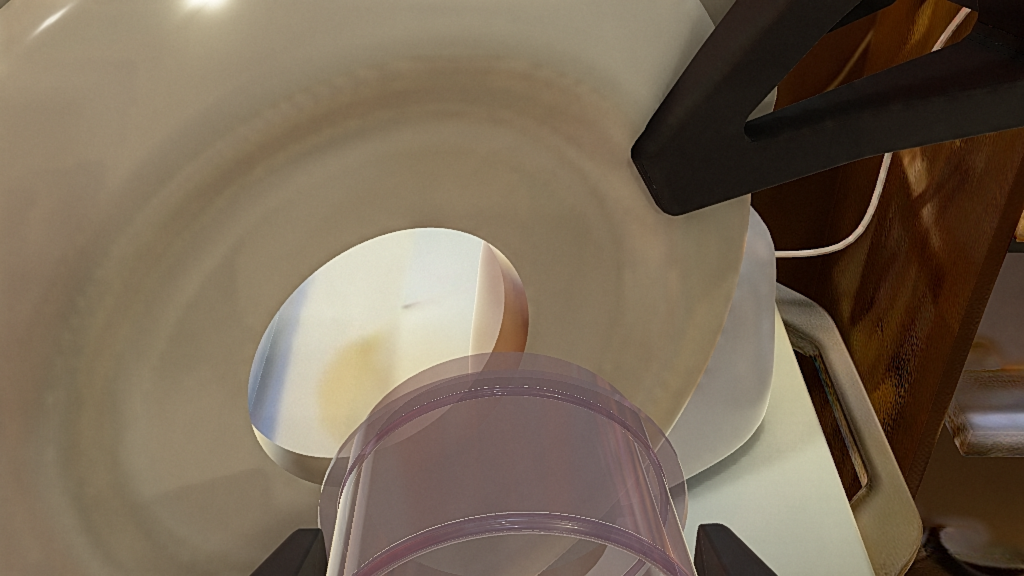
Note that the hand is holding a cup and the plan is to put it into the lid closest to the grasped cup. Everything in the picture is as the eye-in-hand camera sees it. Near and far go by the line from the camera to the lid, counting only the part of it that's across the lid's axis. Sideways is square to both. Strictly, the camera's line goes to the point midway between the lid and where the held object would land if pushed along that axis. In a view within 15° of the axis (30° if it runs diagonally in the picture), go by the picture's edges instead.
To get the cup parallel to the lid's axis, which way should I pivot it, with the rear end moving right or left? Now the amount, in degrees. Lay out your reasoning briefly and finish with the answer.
Leading end at [501, 474]
10 mm back along its center line: [505, 530]
If it were straight, that would be at [541, 523]
The difference has a component of 32.1 px left
At about 8.13 px/mm, that's 32.1 / 8.13 = 3.9 mm
Its rear end leans asin(3.9 / 10) = 23° that way, so its leading end points right
Answer: 23° right

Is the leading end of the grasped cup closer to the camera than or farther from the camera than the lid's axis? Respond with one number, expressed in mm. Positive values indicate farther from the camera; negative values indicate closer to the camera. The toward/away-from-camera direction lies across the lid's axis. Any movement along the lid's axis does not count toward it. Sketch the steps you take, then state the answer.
Leading end at [501, 474], lid at [417, 388]
Gap along the axis ≈ 17.1 mm
Pushed straight in, it lands at [442, 401]
Its miss has a component of 25.9 px farther from the camera
Scale that way ≈ 4.86 px/mm
Offset = 25.9 / 4.86 = 5.3 mm
Answer: +5.3

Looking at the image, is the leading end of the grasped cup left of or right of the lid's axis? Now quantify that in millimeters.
1.7 mm right

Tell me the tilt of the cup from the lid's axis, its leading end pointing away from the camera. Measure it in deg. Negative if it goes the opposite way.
+14
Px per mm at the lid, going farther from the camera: 5.0
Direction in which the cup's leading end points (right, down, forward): [-0.06, -0.53, 0.85]
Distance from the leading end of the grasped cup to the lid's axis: 5.6 mm
